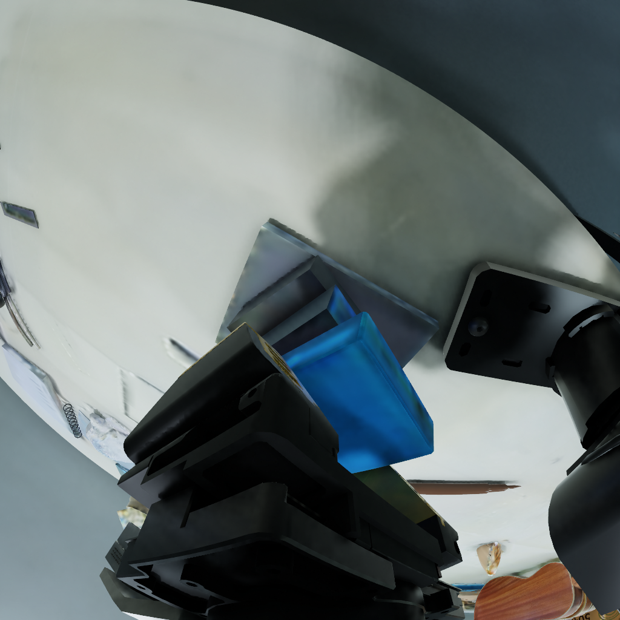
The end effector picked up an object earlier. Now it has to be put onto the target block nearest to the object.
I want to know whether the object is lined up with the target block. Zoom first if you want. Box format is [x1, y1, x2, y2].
[160, 200, 470, 510]
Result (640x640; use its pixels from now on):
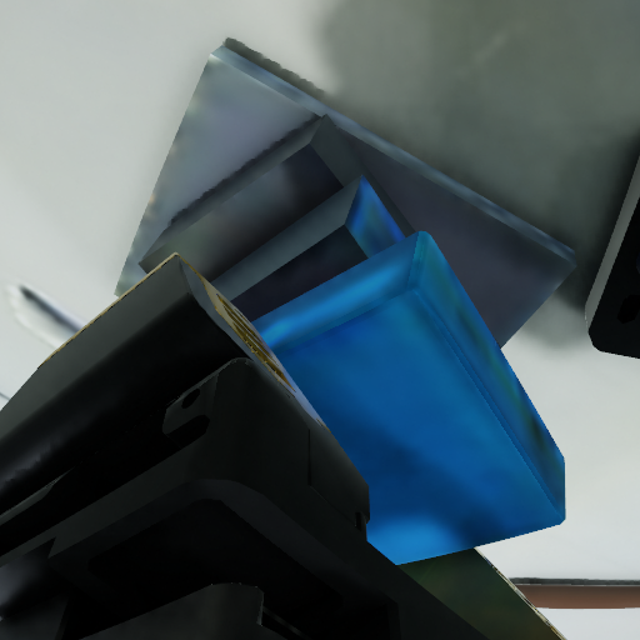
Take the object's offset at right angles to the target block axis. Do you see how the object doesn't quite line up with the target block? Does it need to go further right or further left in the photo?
It needs to go further left.
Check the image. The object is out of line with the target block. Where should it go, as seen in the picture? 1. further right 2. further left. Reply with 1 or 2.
2
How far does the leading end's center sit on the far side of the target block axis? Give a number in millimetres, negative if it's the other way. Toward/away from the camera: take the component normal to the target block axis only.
-5
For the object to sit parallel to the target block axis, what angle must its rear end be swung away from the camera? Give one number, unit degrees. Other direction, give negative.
0
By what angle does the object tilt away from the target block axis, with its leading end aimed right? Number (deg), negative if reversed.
+1
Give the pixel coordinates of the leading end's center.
[326, 427]
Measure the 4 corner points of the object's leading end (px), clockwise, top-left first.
[104, 390], [422, 226], [582, 452], [267, 539]
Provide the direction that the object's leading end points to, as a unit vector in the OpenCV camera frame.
[0.25, -0.50, 0.83]
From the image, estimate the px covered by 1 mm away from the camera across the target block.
2.7
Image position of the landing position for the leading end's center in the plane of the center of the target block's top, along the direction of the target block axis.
[338, 388]
